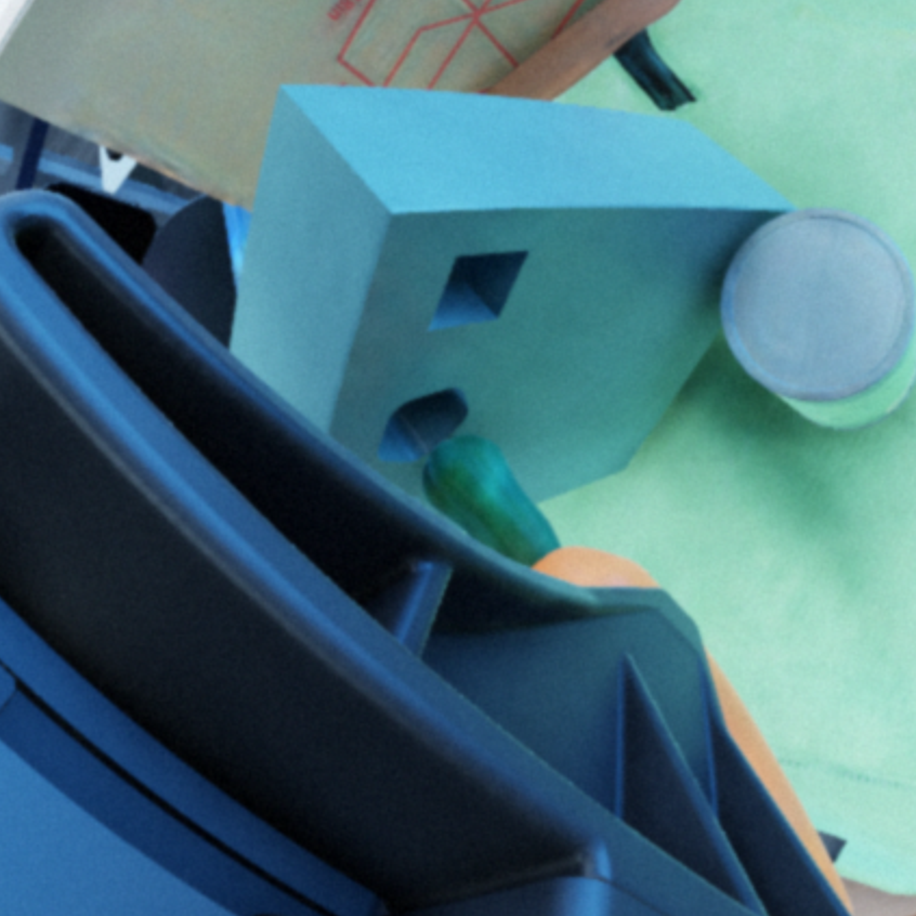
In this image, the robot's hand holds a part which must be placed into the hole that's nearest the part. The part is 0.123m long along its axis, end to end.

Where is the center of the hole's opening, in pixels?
(423,426)
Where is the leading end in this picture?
(443,450)
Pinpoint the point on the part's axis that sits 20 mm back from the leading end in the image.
(505,526)
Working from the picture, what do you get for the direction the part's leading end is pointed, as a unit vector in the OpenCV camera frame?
[-0.63, -0.72, 0.29]
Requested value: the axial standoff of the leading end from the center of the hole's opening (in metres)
0.003
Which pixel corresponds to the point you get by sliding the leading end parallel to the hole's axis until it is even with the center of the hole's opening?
(434,438)
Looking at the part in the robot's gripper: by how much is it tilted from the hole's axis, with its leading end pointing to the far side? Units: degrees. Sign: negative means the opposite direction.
-5.7
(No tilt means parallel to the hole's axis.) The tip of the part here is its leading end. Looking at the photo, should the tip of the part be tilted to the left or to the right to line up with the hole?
To the right.
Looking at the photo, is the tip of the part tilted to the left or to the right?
To the left.
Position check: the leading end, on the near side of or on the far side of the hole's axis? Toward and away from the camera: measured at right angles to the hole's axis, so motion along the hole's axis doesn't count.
Far side
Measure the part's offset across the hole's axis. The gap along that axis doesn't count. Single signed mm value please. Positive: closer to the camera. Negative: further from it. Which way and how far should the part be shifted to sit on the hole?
7
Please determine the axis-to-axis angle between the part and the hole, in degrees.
6.3
